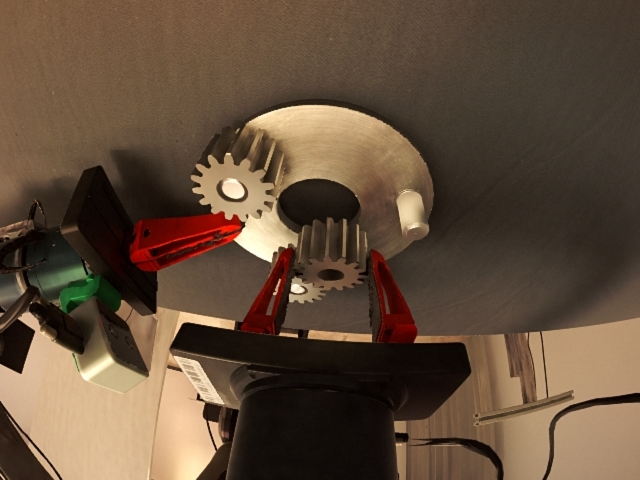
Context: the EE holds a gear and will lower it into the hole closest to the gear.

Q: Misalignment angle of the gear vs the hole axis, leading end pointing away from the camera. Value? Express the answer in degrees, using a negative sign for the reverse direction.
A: -4
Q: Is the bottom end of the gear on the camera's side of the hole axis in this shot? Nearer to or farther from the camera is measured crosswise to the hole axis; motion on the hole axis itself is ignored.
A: No
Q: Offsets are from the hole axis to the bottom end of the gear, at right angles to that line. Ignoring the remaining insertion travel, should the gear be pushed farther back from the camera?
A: No.
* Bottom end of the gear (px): (332, 238)
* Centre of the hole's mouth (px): (318, 211)
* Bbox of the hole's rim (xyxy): [276, 179, 361, 238]
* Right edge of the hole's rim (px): (360, 214)
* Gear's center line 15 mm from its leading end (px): (331, 259)
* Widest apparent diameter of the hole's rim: 84 px
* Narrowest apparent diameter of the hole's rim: 59 px
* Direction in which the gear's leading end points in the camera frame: [0.07, -0.82, 0.56]
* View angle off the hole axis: 46°
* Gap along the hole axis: 9 mm
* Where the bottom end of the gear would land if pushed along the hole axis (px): (333, 228)
